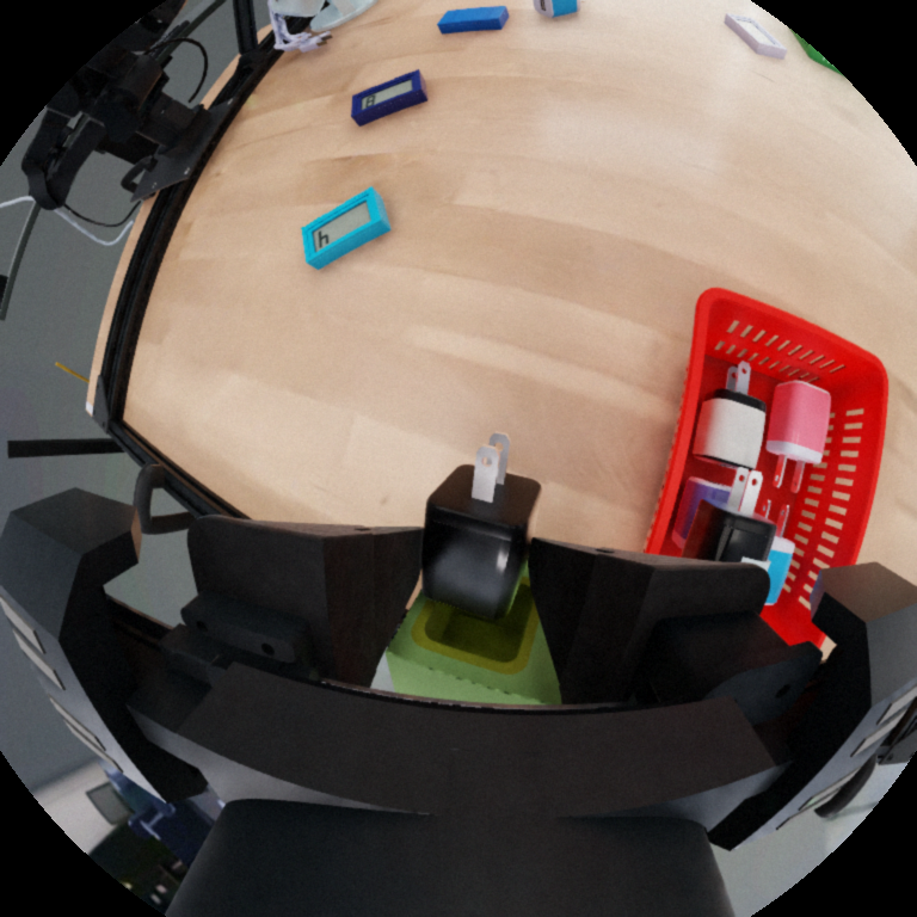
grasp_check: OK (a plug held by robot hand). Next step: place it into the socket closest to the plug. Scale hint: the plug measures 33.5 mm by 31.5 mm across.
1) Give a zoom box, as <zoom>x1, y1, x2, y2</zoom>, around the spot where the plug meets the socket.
<zoom>290, 410, 640, 760</zoom>
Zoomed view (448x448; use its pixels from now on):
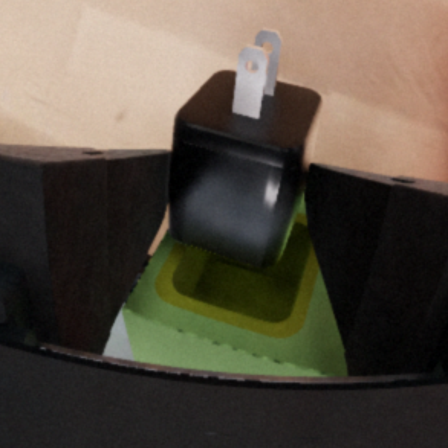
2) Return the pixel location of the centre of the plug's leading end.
x=236, y=222
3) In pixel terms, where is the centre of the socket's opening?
x=246, y=258
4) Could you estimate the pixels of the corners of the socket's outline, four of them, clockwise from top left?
x=211, y=198, x=316, y=227, x=287, y=327, x=165, y=289
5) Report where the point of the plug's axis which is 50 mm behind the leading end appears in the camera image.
x=259, y=61
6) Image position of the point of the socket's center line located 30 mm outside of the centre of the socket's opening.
x=257, y=184
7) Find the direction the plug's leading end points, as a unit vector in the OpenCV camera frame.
[-0.08, 0.91, 0.40]
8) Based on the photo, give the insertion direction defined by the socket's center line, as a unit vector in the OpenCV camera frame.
[-0.04, 0.84, 0.54]
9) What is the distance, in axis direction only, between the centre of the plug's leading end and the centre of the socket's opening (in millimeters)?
2.5 mm
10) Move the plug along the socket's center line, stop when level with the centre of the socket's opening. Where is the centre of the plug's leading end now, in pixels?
x=236, y=228
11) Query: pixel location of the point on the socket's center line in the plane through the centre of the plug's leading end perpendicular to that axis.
x=247, y=252
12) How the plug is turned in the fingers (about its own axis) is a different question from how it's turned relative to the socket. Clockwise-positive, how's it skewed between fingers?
+16°
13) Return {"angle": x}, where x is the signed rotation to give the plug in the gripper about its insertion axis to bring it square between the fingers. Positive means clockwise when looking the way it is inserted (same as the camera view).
{"angle": -16}
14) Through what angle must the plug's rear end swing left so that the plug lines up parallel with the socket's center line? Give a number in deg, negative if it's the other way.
1
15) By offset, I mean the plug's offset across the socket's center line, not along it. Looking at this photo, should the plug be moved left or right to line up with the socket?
It should be moved right.
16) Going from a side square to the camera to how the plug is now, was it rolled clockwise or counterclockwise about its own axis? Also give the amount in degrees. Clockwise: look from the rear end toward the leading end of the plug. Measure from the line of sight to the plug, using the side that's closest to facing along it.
clockwise, 13°
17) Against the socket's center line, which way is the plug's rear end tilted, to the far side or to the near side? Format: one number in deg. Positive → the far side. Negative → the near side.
9
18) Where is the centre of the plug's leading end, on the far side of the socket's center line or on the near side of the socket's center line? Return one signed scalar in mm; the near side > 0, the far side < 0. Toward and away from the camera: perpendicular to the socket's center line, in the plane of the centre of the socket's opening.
-10.0
